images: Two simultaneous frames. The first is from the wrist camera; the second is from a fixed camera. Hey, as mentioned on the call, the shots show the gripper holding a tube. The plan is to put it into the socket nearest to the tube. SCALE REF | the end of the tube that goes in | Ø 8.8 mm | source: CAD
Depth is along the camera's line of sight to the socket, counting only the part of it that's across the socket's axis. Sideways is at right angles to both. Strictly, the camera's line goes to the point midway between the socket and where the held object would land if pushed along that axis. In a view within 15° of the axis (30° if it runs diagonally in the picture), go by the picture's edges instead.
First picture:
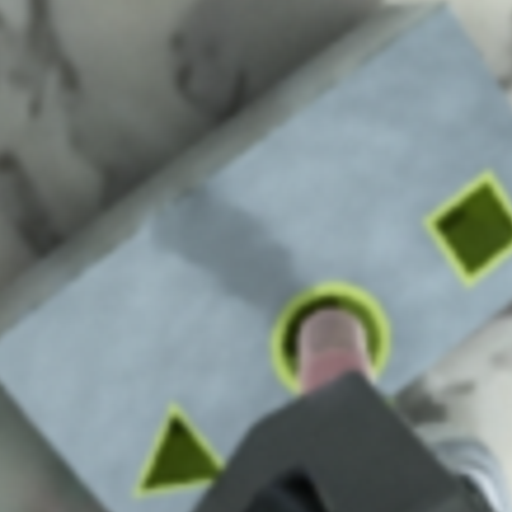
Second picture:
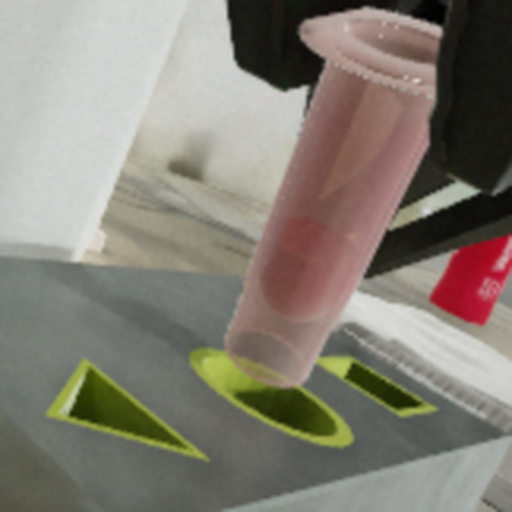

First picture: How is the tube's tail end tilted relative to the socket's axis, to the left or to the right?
Left
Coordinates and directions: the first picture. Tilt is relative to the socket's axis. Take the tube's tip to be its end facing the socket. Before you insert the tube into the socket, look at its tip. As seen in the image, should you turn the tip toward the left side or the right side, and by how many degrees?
The left side, 12.1 degrees
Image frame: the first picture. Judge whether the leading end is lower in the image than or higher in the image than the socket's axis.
Higher
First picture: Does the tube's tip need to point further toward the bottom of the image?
Yes
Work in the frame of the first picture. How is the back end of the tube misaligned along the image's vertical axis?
Tilted down
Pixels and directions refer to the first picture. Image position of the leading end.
(331, 336)
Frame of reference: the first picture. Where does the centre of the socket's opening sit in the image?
(331, 343)
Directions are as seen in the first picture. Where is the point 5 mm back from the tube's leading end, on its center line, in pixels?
(333, 358)
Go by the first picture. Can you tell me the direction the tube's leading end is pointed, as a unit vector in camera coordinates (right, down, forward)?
[-0.09, -0.43, 0.90]
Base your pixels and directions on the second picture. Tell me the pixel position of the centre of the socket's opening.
(268, 393)
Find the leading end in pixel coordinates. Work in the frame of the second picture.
(265, 356)
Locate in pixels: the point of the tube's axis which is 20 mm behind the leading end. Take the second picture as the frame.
(343, 179)
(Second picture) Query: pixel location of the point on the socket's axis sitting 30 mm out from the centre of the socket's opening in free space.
(410, 95)
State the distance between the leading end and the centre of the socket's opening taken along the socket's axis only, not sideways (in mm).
2.8 mm
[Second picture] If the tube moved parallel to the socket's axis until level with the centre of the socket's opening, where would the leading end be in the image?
(253, 382)
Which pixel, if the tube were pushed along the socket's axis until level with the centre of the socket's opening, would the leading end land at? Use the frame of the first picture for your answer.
(325, 331)
